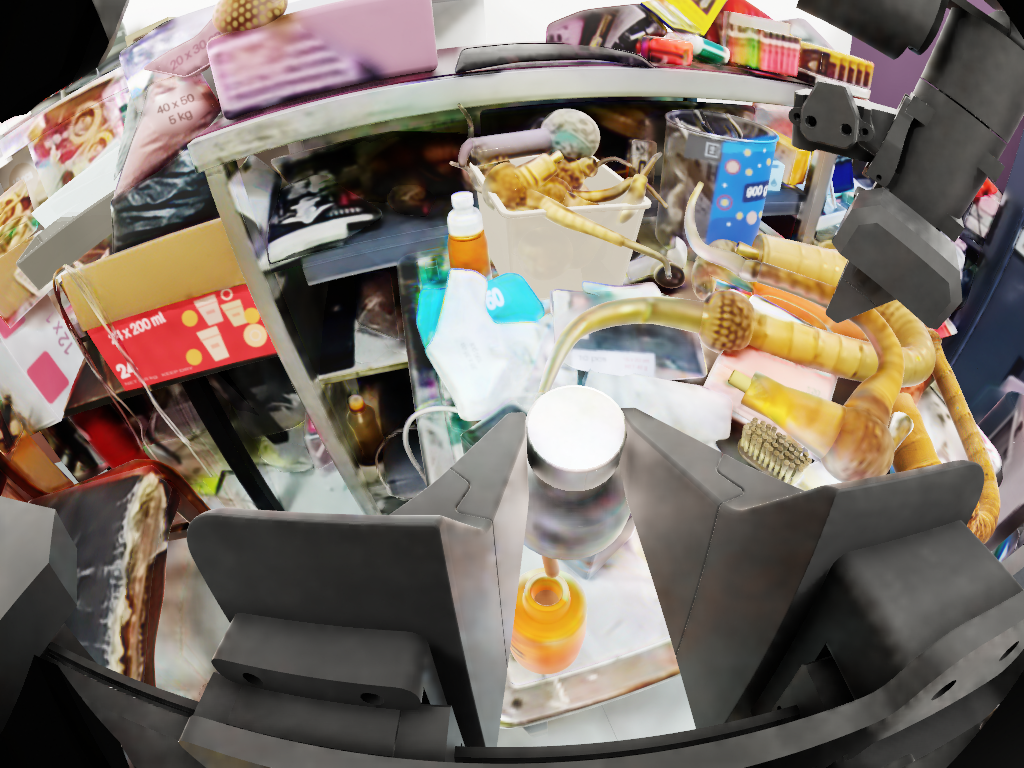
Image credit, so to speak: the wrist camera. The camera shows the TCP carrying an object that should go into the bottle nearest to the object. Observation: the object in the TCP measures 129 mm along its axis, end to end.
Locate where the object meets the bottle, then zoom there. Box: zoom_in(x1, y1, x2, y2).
zoom_in(500, 540, 600, 640)
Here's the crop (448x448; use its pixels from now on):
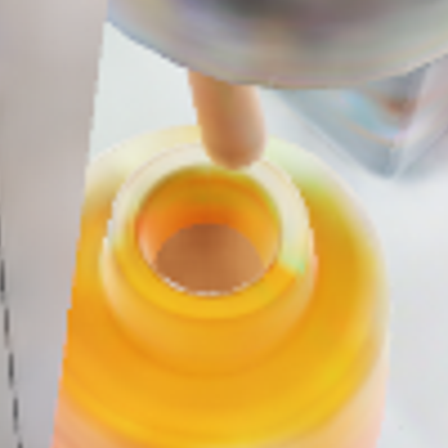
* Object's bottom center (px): (234, 140)
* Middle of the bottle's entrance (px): (209, 228)
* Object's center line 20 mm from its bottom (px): (241, 88)
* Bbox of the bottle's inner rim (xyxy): [139, 165, 280, 293]
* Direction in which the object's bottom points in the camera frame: [0.05, 0.60, 0.80]
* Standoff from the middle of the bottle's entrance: 6.3 mm
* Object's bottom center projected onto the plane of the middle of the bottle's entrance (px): (233, 163)

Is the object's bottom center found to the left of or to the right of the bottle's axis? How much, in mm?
2.2 mm right

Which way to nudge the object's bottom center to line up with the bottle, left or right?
Left

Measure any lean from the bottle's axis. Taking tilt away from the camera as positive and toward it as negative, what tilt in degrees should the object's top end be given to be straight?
+8°

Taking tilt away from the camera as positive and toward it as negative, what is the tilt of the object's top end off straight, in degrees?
-8°

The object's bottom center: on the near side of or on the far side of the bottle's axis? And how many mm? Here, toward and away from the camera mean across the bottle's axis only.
7.5 mm to the far side

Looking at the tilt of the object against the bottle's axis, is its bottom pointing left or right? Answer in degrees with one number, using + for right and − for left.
-1
